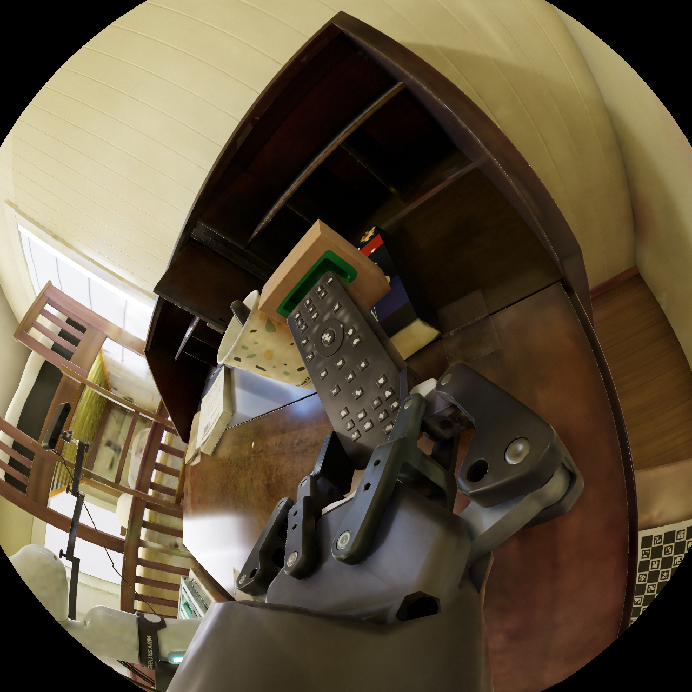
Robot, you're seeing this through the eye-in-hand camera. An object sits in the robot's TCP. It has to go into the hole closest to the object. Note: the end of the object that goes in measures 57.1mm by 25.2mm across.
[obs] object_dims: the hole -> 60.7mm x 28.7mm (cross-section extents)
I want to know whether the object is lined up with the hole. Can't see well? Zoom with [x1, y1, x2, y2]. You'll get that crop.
[160, 180, 460, 480]
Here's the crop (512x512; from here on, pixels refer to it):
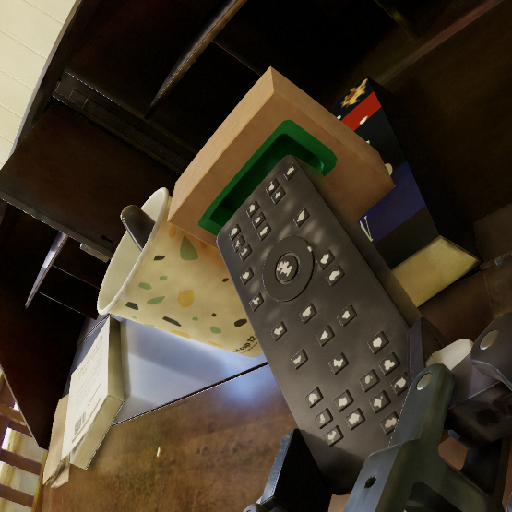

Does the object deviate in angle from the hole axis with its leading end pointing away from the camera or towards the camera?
towards

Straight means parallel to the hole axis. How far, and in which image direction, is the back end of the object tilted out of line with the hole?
18° to the right

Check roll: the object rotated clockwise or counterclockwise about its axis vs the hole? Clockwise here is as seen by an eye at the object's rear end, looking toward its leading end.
clockwise

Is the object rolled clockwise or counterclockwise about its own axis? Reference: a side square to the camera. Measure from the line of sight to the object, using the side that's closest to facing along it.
counterclockwise

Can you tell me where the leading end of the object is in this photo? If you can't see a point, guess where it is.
(266, 203)

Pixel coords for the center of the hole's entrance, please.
(265, 191)

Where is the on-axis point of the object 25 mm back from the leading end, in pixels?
(285, 237)

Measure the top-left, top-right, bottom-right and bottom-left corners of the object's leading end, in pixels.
(285, 152), (318, 172), (249, 247), (215, 234)

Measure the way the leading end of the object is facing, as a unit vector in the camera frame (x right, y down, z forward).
[-0.42, -0.73, 0.55]

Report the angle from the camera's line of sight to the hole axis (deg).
32

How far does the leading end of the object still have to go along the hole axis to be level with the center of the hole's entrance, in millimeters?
10 mm

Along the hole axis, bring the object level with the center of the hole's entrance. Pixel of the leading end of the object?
(265, 191)

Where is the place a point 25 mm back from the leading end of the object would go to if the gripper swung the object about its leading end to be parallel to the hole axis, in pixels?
(268, 234)
